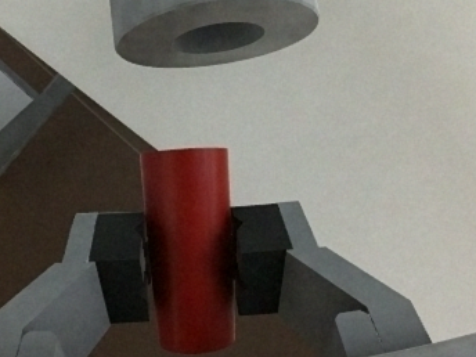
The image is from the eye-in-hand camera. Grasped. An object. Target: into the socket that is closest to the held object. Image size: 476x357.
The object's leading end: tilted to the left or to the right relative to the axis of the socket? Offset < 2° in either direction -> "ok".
Right

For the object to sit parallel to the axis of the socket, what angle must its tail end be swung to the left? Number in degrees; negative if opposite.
-4

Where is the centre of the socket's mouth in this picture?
x=218, y=39

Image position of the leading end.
x=183, y=152

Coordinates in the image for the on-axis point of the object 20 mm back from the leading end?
x=190, y=244

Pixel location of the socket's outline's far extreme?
x=218, y=52

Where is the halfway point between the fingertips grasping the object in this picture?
x=188, y=228

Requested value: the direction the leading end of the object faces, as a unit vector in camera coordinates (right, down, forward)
[-0.07, -1.00, 0.04]

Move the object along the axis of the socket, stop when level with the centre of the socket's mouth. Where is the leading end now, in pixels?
x=168, y=45

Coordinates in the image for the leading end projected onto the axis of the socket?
x=235, y=144
